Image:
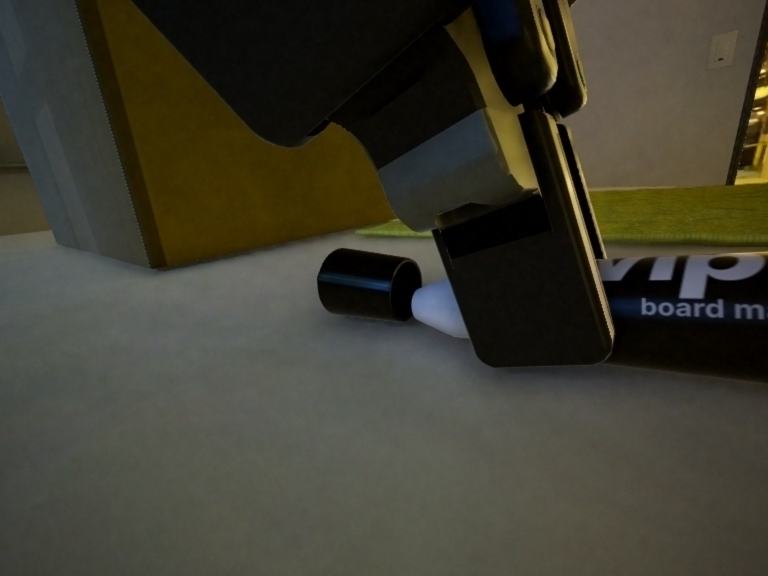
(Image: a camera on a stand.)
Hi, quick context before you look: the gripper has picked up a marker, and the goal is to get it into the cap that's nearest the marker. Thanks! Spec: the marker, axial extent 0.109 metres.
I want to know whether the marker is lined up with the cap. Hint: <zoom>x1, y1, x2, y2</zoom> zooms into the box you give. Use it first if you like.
<zoom>360, 220, 500, 360</zoom>
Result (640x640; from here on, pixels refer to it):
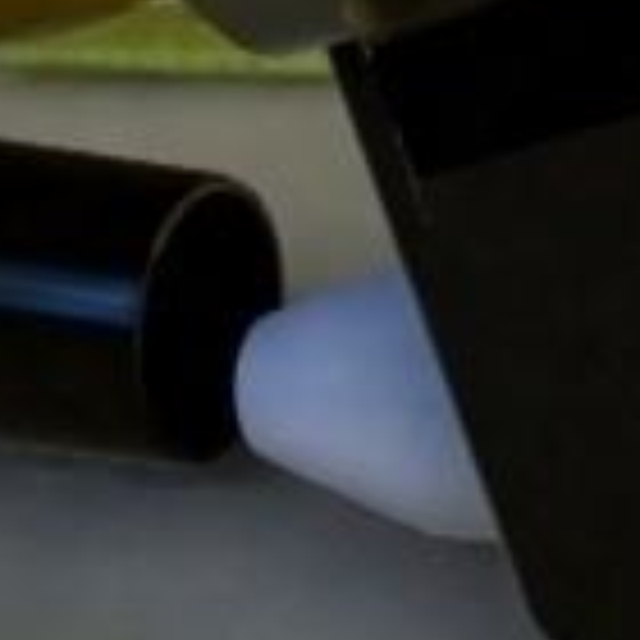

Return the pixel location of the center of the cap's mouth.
(214, 322)

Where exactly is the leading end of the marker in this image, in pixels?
(275, 385)

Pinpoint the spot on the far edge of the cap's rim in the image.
(276, 333)

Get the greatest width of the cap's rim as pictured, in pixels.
262 px

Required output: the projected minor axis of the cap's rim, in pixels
134 px

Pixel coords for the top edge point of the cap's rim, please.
(234, 191)

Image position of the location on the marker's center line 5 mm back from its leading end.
(356, 388)

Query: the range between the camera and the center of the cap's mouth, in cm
8.2 cm

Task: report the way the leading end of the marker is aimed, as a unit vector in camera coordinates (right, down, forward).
[-0.79, 0.00, 0.62]

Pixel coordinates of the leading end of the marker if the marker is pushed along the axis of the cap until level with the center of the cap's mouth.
(217, 376)

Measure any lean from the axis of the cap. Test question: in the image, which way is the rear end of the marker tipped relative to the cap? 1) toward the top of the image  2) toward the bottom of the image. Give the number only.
1

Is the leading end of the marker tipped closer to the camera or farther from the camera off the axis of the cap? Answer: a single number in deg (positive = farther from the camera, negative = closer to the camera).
4

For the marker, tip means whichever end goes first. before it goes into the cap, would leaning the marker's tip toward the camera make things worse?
no

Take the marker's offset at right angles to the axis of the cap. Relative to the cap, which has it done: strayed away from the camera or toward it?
away

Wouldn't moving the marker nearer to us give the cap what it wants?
Yes

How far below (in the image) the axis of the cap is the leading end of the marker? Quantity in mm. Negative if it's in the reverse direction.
3.0

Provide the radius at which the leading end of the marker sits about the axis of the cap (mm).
3.2 mm
